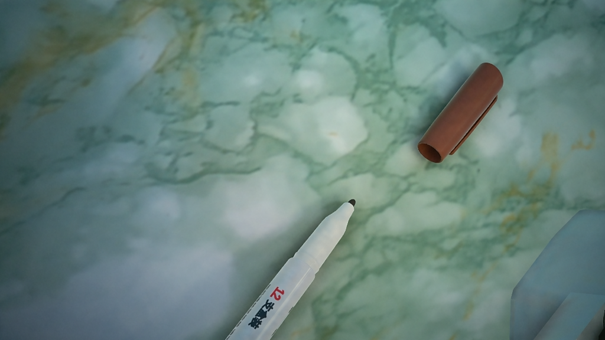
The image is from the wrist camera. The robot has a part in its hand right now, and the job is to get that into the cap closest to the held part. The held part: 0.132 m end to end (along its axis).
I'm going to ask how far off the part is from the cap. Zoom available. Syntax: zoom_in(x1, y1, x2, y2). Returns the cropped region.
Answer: zoom_in(280, 70, 520, 310)
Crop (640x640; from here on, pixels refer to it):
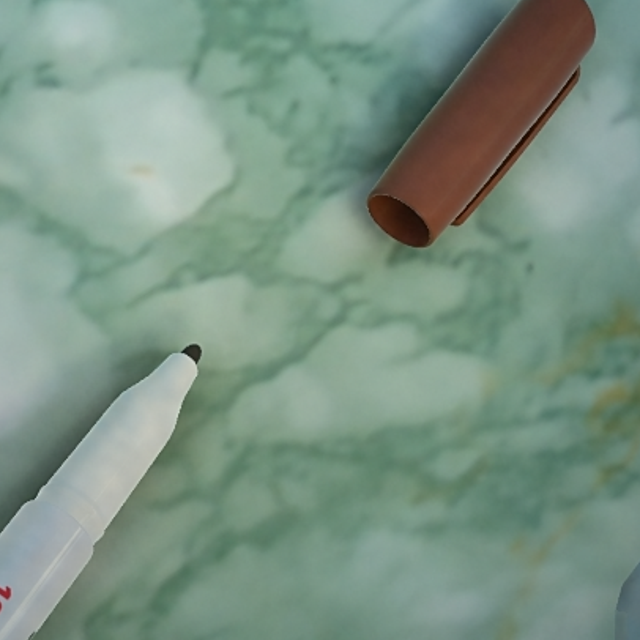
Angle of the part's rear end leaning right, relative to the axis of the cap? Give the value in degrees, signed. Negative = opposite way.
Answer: 2
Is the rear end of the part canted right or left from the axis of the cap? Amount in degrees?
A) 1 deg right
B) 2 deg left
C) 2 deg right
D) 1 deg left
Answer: C
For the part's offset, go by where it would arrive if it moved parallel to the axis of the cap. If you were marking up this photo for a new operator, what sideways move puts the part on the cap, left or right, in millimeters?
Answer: Right, 9.9 mm
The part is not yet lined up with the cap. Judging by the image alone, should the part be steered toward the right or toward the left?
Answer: Toward the right
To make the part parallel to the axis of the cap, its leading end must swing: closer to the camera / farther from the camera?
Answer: closer
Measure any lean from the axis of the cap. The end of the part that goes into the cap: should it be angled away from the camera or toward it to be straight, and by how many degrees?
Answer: Toward the camera, 13°
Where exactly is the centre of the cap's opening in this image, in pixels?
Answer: x=399, y=220
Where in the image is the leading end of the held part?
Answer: x=198, y=345
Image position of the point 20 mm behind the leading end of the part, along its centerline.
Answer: x=115, y=455
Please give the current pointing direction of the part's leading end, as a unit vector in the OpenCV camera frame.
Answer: [0.54, -0.64, 0.55]
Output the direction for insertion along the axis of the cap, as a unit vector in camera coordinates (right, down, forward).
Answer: [0.62, -0.70, 0.35]
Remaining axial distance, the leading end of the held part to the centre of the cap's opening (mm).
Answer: 31.8 mm
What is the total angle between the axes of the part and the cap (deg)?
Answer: 13
